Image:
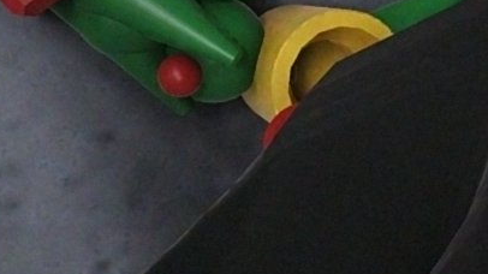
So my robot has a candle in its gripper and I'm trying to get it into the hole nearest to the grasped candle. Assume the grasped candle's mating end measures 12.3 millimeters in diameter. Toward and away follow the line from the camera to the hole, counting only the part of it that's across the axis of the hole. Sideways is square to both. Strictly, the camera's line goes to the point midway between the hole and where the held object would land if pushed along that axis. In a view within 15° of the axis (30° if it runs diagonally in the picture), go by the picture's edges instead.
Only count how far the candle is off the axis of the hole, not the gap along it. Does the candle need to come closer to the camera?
No.
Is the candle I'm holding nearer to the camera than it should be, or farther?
It's nearer than it should be.
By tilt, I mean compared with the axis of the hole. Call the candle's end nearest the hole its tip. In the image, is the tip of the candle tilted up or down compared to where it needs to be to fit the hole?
down
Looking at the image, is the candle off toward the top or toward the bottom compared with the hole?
It's off toward the bottom of the image.
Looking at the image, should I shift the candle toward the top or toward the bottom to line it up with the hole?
Shift it toward the top of the image.
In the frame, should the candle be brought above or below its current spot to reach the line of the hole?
Above
